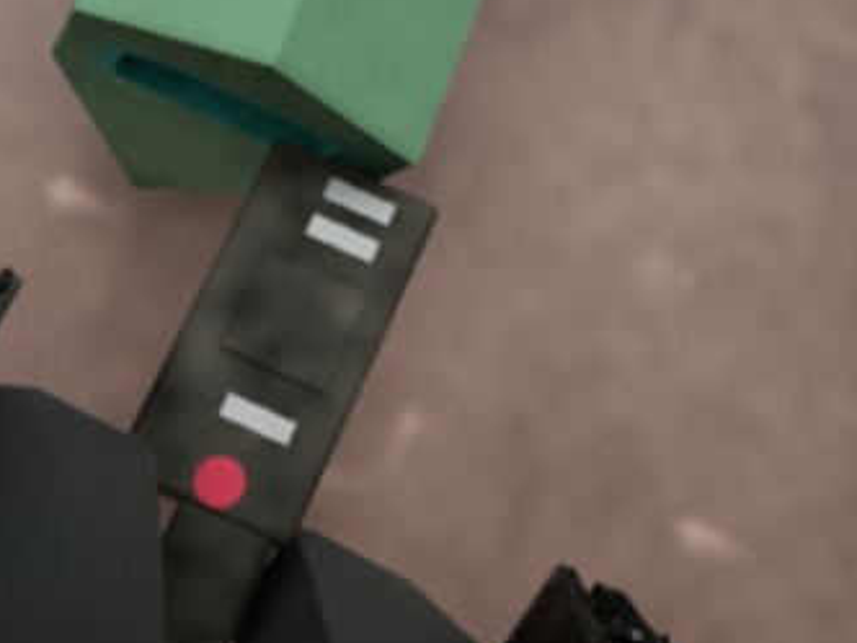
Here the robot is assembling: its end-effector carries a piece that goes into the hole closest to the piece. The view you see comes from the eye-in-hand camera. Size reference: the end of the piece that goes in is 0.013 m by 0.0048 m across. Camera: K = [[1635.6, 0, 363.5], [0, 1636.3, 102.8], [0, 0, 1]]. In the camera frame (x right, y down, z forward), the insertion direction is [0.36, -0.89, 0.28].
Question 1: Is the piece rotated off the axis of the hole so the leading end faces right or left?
Right
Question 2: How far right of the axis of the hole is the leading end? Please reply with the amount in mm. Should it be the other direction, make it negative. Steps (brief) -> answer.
Leading end at (356, 178), hole at (225, 108)
Gap along the axis ≈ 0.7 mm
Pushed straight in, it lands at (360, 170)
Its miss has a component of 148.1 px right
Scale that way ≈ 13.88 px/mm
Offset = 148.1 / 13.88 = 10.7 mm
So: 10.7
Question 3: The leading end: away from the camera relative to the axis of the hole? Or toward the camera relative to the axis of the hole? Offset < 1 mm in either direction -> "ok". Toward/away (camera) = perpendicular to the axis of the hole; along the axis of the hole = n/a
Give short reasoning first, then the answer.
Leading end at (356, 178), hole at (225, 108)
Gap along the axis ≈ 0.7 mm
Pushed straight in, it lands at (360, 170)
Its miss has a component of 6.5 px away from the camera
Scale that way ≈ 3.4 px/mm
Offset = 6.5 / 3.4 = 1.9 mm
So: Away
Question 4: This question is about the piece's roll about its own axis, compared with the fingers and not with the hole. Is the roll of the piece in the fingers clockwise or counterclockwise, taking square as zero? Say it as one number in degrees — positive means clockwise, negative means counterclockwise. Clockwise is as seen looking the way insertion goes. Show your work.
Across its leading end, its midline runs from (275, 142) to (438, 215)
Square in the fingers, that would run from (279, 135) to (432, 221)
So it's rolled about 15° counterclockwise
So: -15
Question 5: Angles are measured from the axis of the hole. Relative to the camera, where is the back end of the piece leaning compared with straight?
Toward the camera
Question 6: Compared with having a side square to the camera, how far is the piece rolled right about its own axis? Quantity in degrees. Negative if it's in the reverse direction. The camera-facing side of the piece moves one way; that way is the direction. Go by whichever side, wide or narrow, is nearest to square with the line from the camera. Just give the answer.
-3
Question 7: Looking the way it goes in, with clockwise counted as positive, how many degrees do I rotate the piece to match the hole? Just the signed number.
+14
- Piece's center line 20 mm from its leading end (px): (238, 429)
